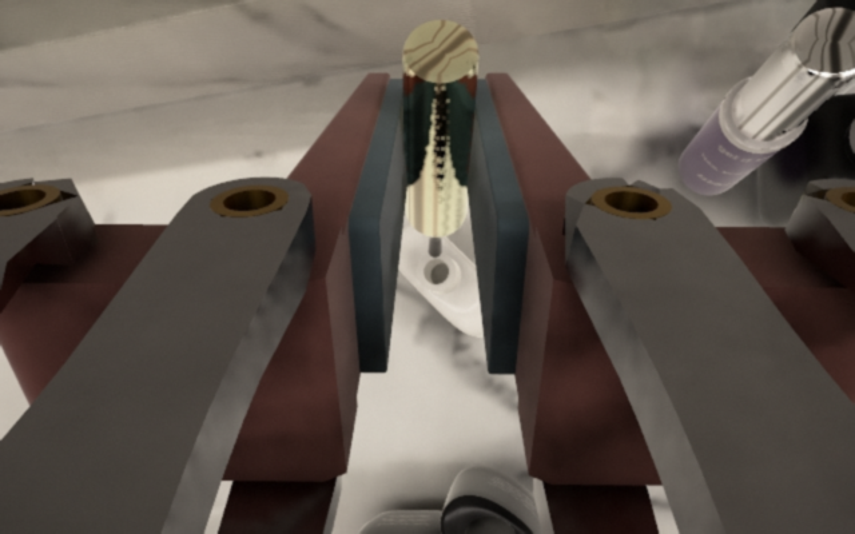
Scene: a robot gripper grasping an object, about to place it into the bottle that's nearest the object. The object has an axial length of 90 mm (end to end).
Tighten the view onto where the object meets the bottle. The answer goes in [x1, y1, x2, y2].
[360, 190, 500, 330]
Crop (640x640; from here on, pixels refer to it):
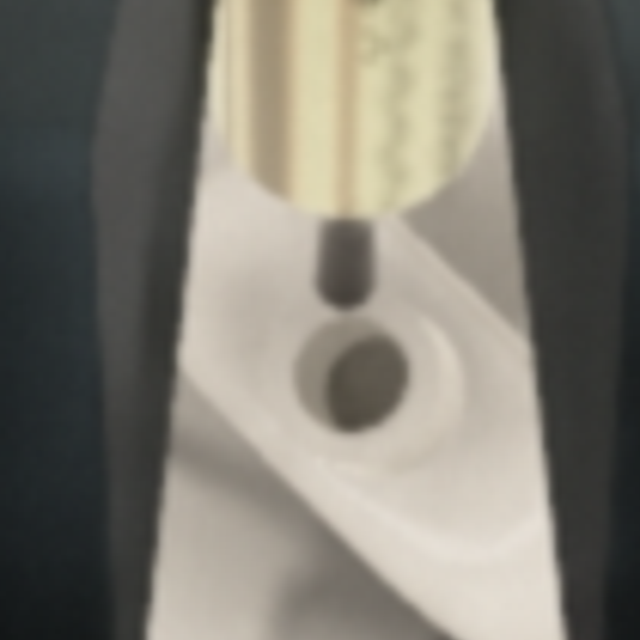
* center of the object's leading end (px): [345, 278]
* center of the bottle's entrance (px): [350, 374]
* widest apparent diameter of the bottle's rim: 117 px
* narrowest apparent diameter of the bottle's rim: 113 px
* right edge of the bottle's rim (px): [409, 373]
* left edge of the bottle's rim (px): [292, 376]
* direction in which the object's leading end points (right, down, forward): [0.00, 0.26, 0.97]
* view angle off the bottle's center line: 12 degrees
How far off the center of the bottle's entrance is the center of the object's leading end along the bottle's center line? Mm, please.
Can't tell exactly from nearly end-on: probably 0 to 3 mm. A side view would settle it.
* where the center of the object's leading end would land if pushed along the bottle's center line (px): [347, 279]
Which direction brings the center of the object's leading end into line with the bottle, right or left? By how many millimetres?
0 mm
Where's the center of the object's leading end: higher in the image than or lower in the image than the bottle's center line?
higher
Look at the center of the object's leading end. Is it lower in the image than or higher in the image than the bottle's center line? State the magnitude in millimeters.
6 mm higher
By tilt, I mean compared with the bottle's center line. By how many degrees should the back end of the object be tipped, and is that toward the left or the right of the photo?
11°, toward the left.
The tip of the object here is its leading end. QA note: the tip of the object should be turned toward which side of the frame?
Right
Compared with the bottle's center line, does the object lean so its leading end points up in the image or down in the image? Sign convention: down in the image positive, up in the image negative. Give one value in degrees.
9
